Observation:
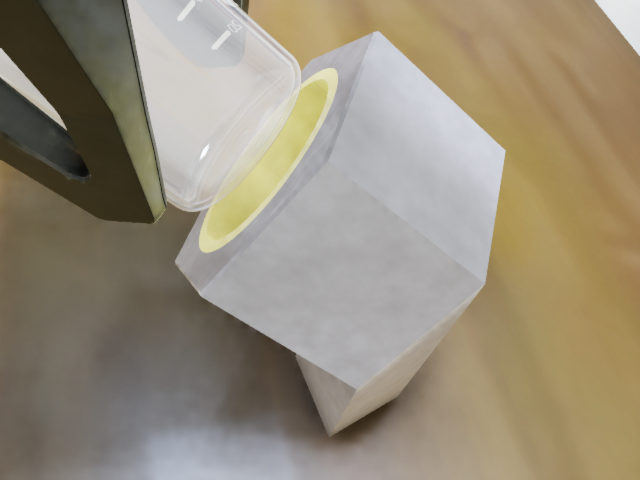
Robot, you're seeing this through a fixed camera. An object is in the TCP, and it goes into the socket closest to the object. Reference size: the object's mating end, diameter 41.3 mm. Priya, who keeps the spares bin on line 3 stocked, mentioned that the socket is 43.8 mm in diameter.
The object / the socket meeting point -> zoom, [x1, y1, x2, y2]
[90, 30, 390, 330]
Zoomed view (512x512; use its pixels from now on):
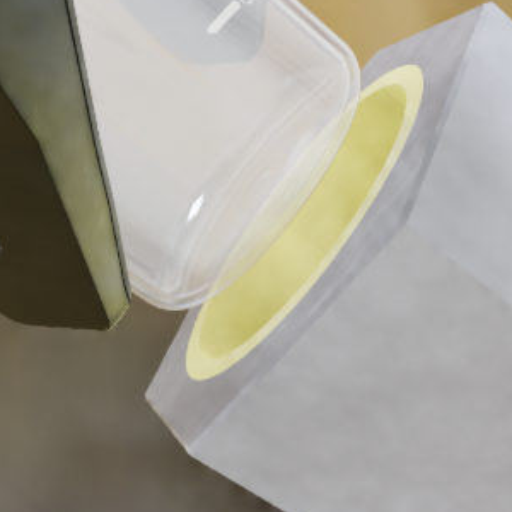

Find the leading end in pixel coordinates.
(270, 192)

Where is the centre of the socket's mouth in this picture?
(297, 219)

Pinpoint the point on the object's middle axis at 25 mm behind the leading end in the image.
(105, 64)

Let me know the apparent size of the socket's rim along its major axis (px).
336 px

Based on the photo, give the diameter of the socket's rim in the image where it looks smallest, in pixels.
77 px

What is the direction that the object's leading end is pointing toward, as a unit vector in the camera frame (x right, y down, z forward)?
[0.73, 0.54, 0.43]

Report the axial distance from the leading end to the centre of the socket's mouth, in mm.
5.0 mm

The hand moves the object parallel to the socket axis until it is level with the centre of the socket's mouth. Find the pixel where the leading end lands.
(300, 215)

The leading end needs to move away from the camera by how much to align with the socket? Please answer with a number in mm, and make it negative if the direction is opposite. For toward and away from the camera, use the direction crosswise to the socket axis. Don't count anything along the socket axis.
+0.3

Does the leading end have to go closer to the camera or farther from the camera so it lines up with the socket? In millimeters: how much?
Farther, 0.3 mm

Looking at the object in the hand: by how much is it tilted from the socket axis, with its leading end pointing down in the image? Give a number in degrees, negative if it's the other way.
+1.1

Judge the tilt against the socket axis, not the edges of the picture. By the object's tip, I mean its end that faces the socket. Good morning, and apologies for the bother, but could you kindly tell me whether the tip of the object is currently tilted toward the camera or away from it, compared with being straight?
Away
